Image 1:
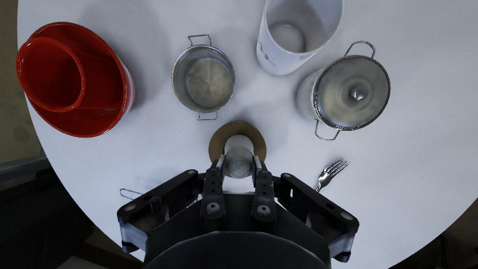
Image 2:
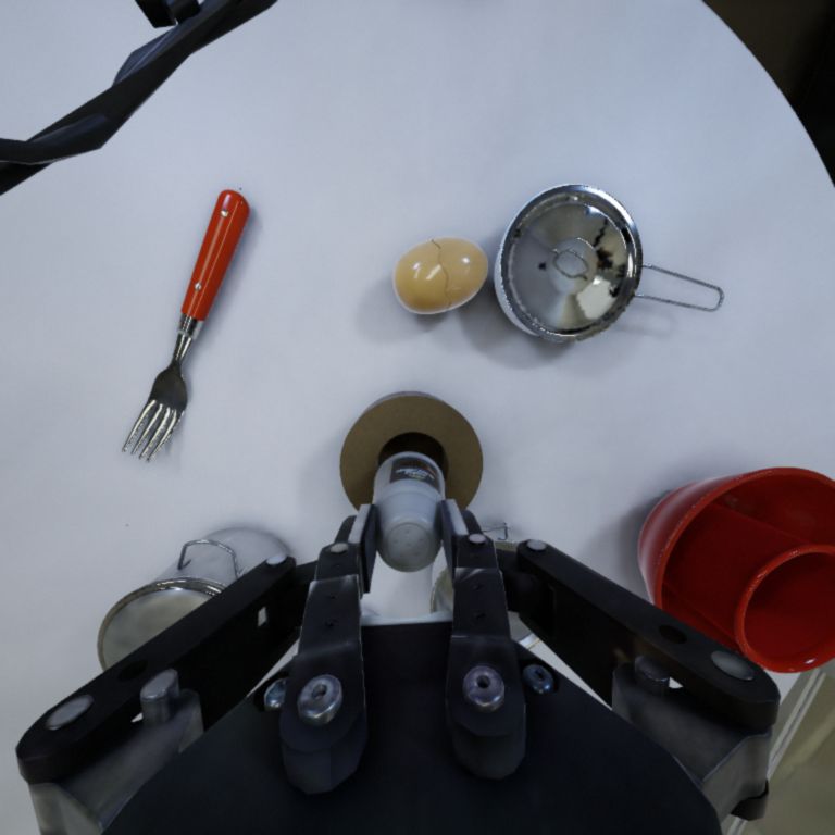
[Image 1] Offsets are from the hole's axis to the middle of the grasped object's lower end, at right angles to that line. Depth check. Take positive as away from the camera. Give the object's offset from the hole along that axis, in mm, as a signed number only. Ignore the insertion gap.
-9
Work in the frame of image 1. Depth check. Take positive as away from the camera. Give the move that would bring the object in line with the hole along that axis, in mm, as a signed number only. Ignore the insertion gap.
+9
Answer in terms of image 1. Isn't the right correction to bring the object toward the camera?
No
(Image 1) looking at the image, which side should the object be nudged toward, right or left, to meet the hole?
left
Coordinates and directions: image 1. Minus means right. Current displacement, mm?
-2 mm
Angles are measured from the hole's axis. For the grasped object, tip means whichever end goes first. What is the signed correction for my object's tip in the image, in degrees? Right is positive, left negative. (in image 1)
3°
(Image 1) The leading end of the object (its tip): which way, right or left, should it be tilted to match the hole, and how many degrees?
Right, 3°
